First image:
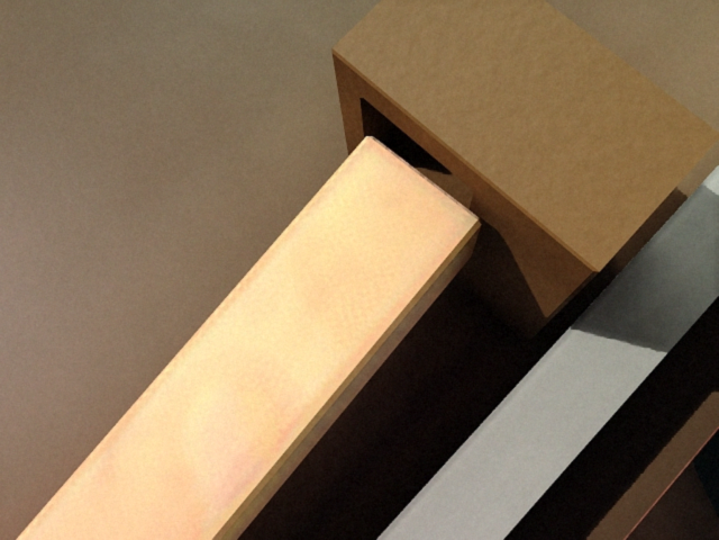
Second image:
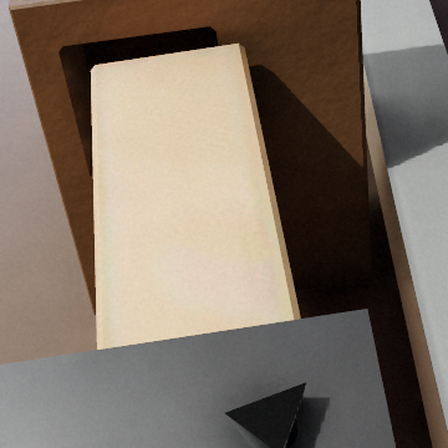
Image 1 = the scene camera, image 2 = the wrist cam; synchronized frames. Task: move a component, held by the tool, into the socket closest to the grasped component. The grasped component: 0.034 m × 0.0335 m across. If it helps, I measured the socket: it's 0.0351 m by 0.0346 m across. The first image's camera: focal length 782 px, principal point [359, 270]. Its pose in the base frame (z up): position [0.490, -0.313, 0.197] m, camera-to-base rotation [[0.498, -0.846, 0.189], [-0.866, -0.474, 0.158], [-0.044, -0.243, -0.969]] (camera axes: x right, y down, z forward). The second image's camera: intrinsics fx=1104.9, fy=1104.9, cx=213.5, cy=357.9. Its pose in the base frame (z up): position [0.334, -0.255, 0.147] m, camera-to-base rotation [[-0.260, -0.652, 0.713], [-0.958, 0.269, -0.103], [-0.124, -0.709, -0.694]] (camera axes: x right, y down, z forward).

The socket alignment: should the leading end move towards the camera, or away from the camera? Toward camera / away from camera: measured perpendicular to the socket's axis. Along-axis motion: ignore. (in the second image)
towards

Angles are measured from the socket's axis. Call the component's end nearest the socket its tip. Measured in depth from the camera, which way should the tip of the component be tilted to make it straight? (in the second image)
Away from the camera

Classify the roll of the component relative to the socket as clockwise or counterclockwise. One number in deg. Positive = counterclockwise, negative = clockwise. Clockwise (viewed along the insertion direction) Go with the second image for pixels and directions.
-1

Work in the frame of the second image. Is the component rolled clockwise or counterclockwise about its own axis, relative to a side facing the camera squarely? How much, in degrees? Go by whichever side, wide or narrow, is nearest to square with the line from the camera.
2 deg counterclockwise

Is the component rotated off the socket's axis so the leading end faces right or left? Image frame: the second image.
left
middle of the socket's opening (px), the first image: [414, 171]
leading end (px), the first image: [424, 197]
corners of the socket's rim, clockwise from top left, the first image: [359, 95], [473, 191], [461, 237], [365, 154]
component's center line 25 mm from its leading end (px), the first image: [359, 274]
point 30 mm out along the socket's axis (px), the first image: [329, 257]
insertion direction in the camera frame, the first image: [0.69, -0.71, 0.15]
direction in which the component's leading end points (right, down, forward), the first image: [0.64, -0.76, 0.12]
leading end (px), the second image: [177, 118]
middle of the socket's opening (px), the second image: [149, 106]
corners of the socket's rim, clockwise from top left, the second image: [57, 47], [215, 25], [234, 161], [90, 179]
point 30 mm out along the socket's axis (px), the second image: [147, 183]
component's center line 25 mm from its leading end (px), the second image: [185, 186]
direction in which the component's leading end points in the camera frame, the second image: [-0.09, -0.72, 0.69]
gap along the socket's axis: 3 mm
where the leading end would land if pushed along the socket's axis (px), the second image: [177, 111]
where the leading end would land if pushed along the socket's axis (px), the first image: [431, 189]
